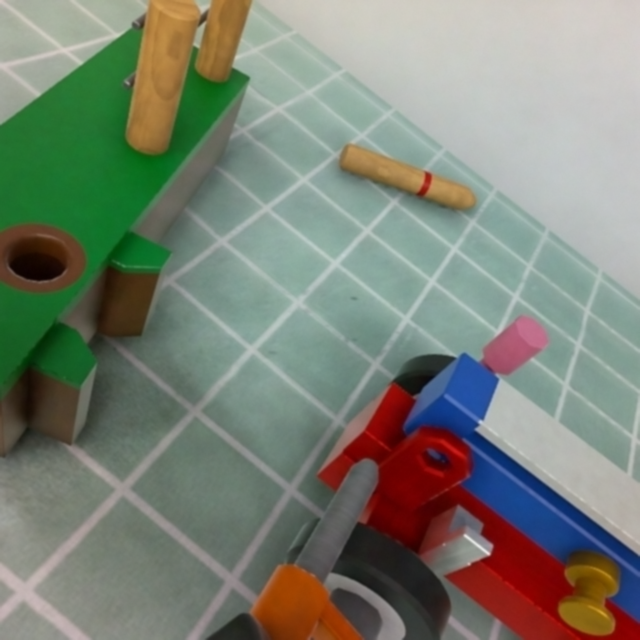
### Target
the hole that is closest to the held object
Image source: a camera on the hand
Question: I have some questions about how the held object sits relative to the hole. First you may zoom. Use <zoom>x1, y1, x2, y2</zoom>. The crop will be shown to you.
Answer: <zoom>300, 320, 570, 590</zoom>
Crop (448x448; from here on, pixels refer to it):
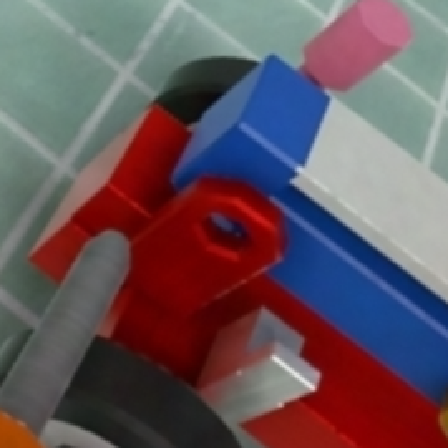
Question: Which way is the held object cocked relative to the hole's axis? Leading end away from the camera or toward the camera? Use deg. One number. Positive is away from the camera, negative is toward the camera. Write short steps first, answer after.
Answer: Leading end at (117, 239)
30 mm back along its center line: (31, 392)
If it were straight, that would be at (31, 394)
The difference has a component of 1.9 px toward the camera
At about 3.07 px/mm, that's 1.9 / 3.07 = 0.6 mm
Its rear end leans asin(0.6 / 30) = 1° that way, so its leading end points away from the camera
So: +1
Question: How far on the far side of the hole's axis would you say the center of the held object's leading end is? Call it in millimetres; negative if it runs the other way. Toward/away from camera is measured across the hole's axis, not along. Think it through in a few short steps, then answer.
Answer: Leading end at (117, 239), hole at (224, 237)
Gap along the axis ≈ 14.1 mm
Pushed straight in, it lands at (149, 179)
Its miss has a component of 15.8 px toward the camera
Scale that way ≈ 3.5 px/mm
Offset = 15.8 / 3.5 = 4.5 mm
So: -4.5
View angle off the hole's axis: 53 degrees
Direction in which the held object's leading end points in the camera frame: [0.47, -0.55, 0.69]
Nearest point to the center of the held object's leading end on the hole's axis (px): (196, 300)
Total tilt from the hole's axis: 1 degree
